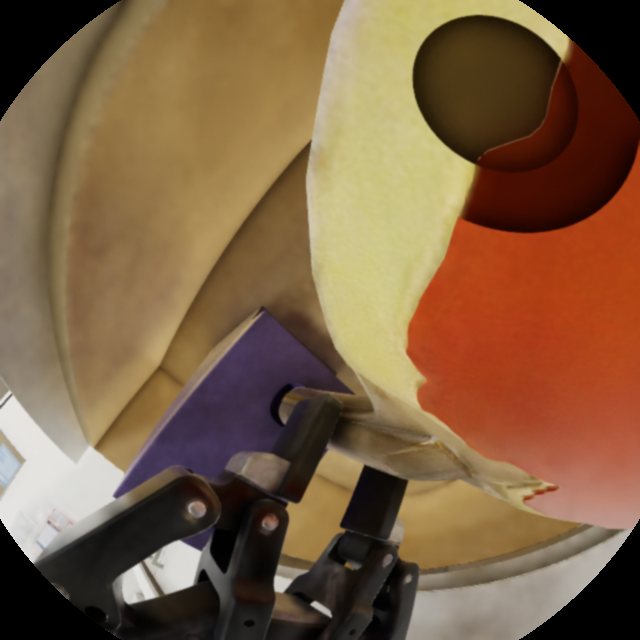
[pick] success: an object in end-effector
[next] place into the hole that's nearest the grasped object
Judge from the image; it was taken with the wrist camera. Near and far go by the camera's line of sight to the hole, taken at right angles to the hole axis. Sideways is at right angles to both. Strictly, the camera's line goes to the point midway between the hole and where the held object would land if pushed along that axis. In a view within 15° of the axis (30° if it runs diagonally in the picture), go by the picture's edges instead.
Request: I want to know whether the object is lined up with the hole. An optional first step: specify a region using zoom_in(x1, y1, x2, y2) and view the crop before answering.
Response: zoom_in(170, 240, 480, 550)
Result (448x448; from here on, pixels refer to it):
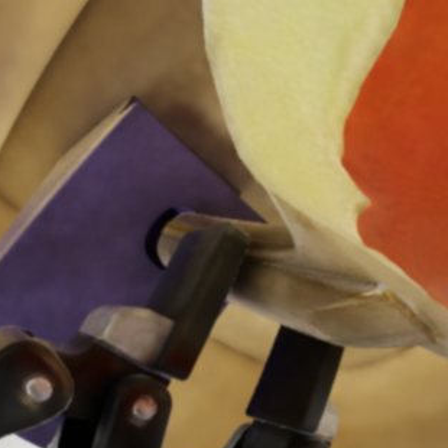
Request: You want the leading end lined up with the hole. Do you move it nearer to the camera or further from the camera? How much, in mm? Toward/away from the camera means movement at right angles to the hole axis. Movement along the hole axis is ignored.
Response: further, 1.7 mm
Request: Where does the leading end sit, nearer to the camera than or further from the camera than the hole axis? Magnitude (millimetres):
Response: nearer, 1.7 mm
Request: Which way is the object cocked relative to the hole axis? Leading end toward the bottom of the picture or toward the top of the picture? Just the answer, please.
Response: down
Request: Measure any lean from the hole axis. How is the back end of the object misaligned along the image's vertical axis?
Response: Tilted up
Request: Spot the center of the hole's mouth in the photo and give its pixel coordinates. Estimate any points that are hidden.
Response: [186, 247]
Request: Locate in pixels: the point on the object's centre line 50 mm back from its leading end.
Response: [268, 274]
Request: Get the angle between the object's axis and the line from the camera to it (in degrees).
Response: 26°
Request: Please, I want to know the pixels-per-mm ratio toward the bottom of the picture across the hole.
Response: 2.3
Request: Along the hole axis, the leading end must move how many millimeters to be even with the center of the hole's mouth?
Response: 13.8 mm
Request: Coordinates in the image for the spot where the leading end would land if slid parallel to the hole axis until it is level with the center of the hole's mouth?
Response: [182, 245]
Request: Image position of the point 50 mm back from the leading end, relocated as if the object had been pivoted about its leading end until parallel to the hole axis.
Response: [265, 278]
